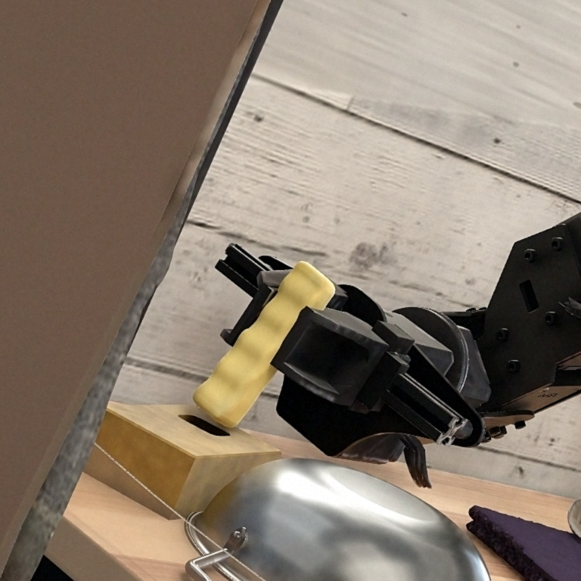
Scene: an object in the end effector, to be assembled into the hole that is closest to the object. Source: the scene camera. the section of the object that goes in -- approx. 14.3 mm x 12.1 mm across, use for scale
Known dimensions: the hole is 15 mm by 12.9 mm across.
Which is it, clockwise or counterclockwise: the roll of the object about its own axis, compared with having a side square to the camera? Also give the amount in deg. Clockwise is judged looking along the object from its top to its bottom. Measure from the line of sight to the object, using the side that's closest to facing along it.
32° clockwise

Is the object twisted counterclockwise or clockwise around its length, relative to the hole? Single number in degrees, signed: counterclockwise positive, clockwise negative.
-10

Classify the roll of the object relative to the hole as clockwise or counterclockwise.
Clockwise

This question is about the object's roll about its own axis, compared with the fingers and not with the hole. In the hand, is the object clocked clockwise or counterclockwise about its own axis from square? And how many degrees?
6° clockwise

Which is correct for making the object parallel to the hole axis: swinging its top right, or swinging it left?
Left

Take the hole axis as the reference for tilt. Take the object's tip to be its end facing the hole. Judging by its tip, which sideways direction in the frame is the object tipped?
Left

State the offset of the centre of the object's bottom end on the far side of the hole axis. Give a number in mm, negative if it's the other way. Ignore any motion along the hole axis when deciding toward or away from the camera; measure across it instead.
1

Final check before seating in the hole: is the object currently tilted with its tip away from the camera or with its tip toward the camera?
It is tilted with its tip 6° toward the camera.

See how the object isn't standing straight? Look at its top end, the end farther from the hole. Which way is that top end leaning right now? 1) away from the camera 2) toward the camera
1
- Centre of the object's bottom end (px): (210,415)
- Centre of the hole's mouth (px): (204,425)
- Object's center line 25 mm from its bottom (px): (260,349)
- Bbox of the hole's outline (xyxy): [177, 414, 230, 436]
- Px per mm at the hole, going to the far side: 0.7
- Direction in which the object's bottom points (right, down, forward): [-0.61, 0.80, 0.02]
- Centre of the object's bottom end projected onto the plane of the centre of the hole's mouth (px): (206,425)
